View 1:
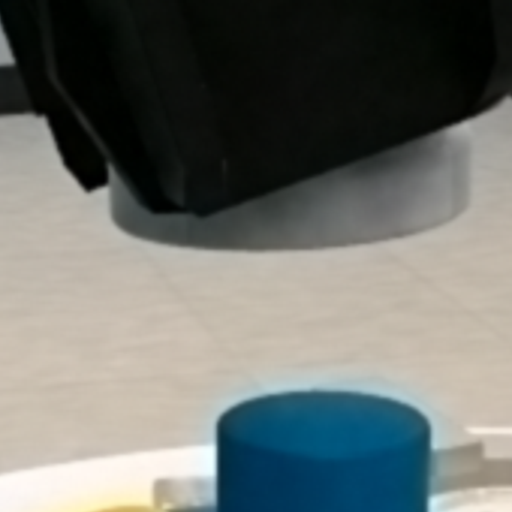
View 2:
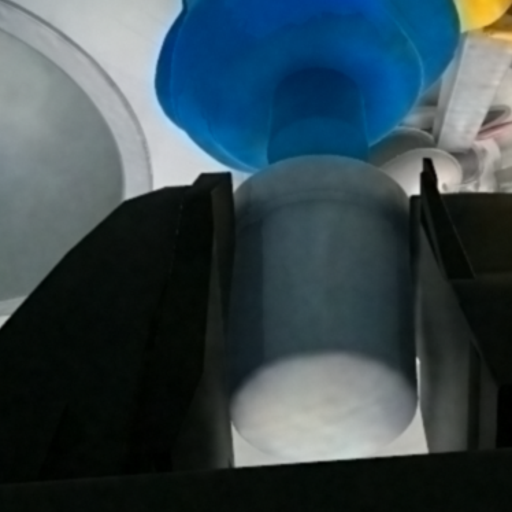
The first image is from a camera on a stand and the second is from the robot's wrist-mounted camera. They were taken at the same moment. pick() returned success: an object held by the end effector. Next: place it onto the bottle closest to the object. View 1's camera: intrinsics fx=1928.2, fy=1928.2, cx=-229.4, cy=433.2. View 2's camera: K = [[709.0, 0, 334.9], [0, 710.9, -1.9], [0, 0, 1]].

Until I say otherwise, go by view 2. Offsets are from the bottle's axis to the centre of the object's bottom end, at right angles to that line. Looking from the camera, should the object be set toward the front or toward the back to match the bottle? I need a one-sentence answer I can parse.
It should be set toward the back.
